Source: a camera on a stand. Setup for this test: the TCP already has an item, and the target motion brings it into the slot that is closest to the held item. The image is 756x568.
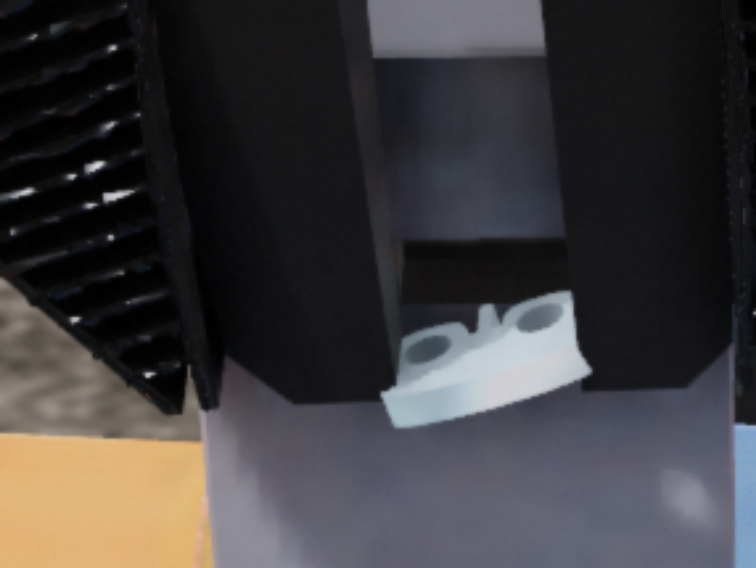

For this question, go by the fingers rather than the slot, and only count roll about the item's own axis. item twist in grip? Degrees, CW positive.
-15°
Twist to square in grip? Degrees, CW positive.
+15°
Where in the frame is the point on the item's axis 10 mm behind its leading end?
[487, 378]
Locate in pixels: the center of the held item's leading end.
[492, 319]
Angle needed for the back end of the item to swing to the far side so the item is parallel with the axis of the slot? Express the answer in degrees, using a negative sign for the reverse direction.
3
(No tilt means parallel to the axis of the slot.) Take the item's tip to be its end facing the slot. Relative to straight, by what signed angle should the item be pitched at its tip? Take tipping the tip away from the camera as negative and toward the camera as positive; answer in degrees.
+3°
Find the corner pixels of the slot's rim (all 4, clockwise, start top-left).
[395, 240], [640, 237], [641, 301], [399, 304]
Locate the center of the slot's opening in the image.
[519, 271]
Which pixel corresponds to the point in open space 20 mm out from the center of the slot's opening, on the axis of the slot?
[512, 399]
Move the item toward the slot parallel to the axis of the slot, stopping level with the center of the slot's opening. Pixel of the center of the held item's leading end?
[495, 269]
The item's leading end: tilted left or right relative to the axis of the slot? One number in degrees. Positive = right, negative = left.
1
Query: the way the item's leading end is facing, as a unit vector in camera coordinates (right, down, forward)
[0.01, -0.55, 0.83]
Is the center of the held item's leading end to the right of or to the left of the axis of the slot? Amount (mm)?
left, 2 mm
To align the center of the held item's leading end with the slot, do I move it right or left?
right
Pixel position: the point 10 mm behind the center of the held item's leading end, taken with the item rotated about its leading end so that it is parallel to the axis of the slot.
[488, 384]
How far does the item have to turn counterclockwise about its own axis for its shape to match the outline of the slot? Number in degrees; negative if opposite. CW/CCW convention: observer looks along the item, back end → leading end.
-17
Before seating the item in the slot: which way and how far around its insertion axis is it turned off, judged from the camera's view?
counterclockwise 17°
